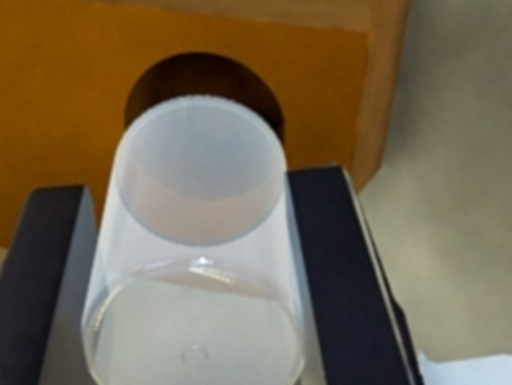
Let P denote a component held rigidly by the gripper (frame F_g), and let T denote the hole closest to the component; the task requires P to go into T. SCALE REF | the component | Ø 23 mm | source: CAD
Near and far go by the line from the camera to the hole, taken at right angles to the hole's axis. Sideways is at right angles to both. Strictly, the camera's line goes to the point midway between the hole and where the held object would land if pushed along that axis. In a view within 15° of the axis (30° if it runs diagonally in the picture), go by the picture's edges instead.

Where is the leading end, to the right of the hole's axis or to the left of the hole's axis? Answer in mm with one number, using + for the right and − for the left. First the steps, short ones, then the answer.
Leading end at [199, 174], hole at [202, 129]
Gap along the axis ≈ 13.6 mm
Pushed straight in, it lands at [218, 133]
Its miss has a component of 15.7 px to the right
Scale that way ≈ 6.66 px/mm
Offset = 15.7 / 6.66 = 2.4 mm
Final answer: 2.4
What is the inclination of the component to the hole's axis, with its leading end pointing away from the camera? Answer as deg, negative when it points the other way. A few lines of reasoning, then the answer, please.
Leading end at [199, 174]
30 mm back along its center line: [195, 311]
If it were straight, that would be at [138, 309]
The difference has a component of 18.5 px nearer to the camera
At about 7.43 px/mm, that's 18.5 / 7.43 = 2.5 mm
Its tail end leans asin(2.5 / 30) = 5° that way, so its leading end points further from the camera
Final answer: 5
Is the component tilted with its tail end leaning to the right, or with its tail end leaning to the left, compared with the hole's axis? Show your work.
Leading end at [199, 174]
30 mm back along its center line: [195, 311]
If it were straight, that would be at [138, 309]
The difference has a component of 52.4 px to the right
At about 10.06 px/mm, that's 52.4 / 10.06 = 5.2 mm
Its tail end leans asin(5.2 / 30) = 10° that way, so its leading end points to the left
Final answer: Right
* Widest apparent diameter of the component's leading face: 172 px
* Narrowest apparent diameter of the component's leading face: 150 px
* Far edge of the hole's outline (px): [173, 192]
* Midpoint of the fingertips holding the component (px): [195, 258]
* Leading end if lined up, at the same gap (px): [182, 170]
